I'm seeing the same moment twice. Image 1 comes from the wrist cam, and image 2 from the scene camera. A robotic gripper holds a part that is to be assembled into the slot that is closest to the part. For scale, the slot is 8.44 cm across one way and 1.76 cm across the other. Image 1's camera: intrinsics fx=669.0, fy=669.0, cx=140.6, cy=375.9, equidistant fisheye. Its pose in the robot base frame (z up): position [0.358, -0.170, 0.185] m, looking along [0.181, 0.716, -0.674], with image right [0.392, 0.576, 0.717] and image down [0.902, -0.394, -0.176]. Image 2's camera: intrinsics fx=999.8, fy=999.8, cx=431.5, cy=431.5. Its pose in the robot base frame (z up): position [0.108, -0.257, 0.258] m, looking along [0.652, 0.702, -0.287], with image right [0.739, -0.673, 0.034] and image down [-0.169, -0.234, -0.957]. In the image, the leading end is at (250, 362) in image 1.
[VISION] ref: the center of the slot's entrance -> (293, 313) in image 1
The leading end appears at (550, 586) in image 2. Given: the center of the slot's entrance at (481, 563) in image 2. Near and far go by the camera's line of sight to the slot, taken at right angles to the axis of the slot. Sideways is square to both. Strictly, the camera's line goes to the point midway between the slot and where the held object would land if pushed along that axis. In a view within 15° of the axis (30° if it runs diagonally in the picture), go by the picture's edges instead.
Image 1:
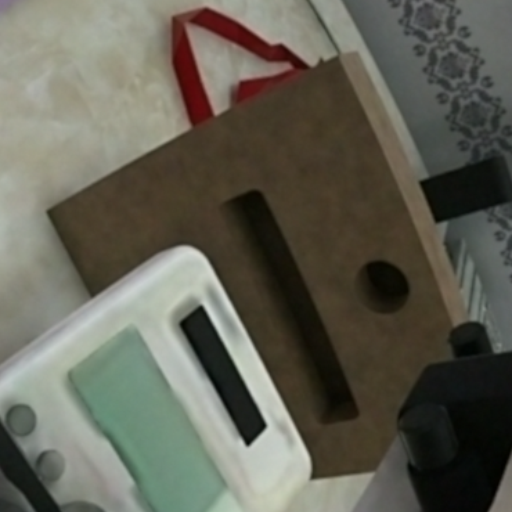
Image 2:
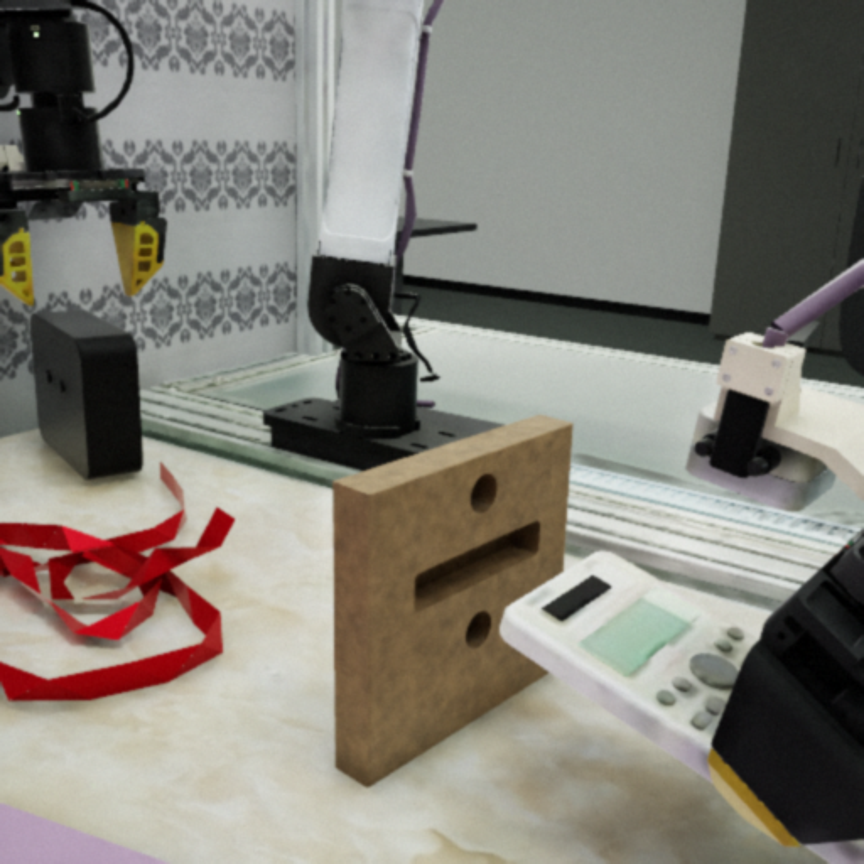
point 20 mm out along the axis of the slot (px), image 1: (269, 339)
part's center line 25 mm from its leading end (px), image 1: (194, 415)
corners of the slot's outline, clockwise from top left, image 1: (215, 205), (260, 185), (362, 418), (318, 426)
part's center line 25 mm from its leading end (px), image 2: (601, 618)
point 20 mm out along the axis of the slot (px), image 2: (517, 577)
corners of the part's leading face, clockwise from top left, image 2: (502, 606), (599, 547), (591, 569), (495, 630)
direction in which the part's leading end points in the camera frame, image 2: [-0.75, -0.43, 0.51]
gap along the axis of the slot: 37.2 mm
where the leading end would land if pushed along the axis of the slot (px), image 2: (480, 559)
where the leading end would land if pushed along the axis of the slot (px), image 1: (297, 310)

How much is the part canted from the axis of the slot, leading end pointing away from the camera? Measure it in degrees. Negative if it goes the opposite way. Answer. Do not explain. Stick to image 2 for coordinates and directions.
-10

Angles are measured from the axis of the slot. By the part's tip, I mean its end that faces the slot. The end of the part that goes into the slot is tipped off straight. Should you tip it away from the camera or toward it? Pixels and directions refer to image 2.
away

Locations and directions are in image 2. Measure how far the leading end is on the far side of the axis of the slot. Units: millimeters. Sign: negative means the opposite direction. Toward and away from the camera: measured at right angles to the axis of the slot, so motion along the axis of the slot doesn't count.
-1.6

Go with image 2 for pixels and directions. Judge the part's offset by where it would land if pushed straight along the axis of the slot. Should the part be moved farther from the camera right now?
Yes

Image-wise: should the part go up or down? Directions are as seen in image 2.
Down

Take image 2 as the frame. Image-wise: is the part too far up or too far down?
Too far up

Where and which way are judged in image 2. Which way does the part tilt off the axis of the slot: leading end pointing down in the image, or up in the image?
up

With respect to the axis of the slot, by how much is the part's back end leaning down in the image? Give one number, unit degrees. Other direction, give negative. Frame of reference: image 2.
10

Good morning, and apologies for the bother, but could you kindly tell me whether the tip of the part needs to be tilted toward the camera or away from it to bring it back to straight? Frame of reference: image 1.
Away

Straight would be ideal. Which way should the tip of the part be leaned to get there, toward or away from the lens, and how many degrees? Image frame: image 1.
Away from the lens, 14°
